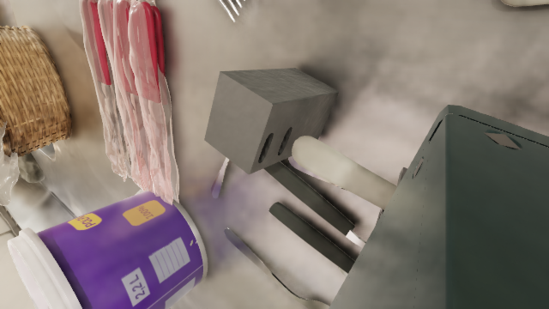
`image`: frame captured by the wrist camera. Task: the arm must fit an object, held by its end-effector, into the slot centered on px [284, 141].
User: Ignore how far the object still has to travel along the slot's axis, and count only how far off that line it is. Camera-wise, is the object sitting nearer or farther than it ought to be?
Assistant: nearer

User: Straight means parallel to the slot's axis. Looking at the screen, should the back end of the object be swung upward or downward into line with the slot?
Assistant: downward

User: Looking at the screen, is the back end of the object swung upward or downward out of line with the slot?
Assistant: upward

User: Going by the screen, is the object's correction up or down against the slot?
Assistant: The correction is down on the screen.
